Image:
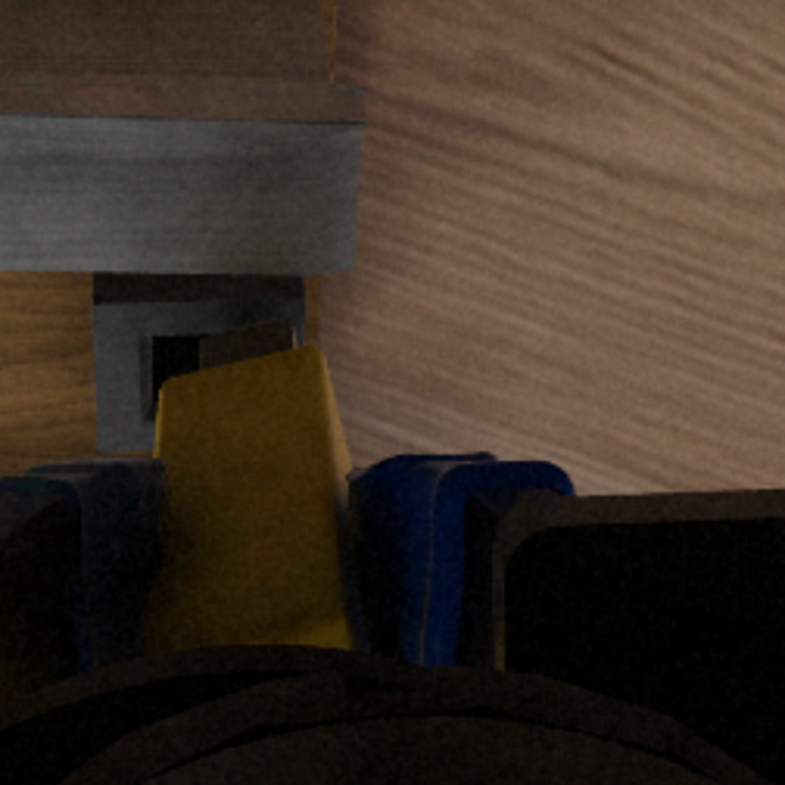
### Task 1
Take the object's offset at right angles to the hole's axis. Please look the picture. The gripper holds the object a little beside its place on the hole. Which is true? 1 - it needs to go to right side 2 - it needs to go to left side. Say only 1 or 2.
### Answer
2
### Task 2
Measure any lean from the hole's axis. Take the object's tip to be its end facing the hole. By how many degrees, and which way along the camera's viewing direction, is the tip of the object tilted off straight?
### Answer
18° away from the camera
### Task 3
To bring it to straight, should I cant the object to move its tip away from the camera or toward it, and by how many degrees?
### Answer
Tip toward the camera, 18°
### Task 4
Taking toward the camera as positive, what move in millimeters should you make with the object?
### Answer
-7.4 mm
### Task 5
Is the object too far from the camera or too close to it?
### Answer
Too close to the camera, by 7.4 mm.
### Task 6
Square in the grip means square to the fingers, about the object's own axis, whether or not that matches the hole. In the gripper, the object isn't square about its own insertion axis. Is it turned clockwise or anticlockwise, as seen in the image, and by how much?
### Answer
anticlockwise, 12°
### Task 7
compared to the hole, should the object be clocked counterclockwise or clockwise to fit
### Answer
clockwise
